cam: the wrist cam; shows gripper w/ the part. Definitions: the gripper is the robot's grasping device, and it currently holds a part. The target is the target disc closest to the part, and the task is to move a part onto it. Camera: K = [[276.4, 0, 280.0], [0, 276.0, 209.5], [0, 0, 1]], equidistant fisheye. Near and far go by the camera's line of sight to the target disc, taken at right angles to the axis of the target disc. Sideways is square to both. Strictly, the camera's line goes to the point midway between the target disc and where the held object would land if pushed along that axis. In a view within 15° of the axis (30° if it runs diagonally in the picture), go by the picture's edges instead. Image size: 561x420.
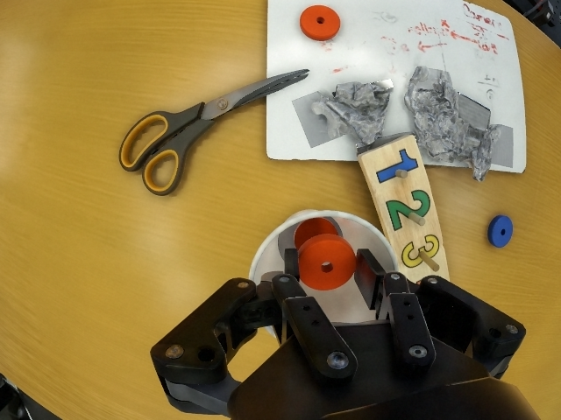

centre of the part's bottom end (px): (324, 259)
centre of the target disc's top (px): (316, 240)
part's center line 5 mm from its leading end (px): (326, 263)
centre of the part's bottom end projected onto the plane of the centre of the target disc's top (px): (315, 237)
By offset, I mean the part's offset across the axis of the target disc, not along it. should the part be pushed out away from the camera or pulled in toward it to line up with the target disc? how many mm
pushed out away from the camera, 2 mm
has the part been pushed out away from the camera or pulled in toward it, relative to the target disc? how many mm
pulled in toward the camera, 2 mm
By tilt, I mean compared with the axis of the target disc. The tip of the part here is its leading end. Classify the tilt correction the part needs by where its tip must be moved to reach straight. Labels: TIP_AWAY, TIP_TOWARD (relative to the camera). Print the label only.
TIP_AWAY
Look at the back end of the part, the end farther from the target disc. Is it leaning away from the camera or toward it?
Away
